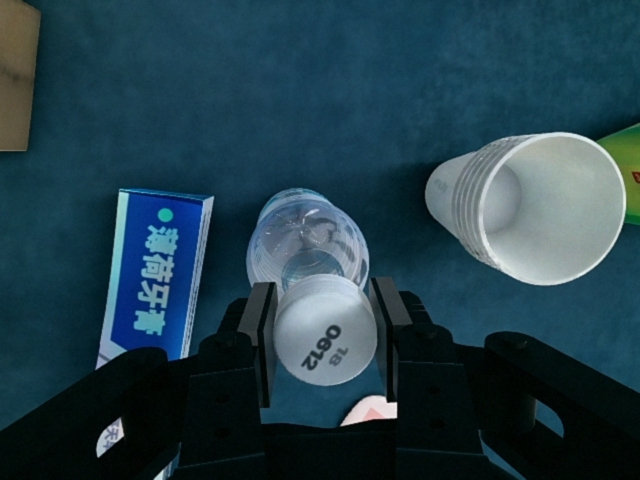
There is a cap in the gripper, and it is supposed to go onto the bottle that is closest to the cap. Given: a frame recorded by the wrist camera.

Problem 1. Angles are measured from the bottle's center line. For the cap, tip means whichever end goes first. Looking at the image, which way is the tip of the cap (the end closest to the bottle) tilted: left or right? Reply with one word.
right

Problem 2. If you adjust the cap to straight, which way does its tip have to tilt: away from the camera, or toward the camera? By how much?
Away from the camera, 4 degrees

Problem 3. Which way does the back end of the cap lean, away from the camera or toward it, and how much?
Away from the camera, 4 degrees.

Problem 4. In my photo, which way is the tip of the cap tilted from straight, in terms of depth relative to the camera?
Toward the camera
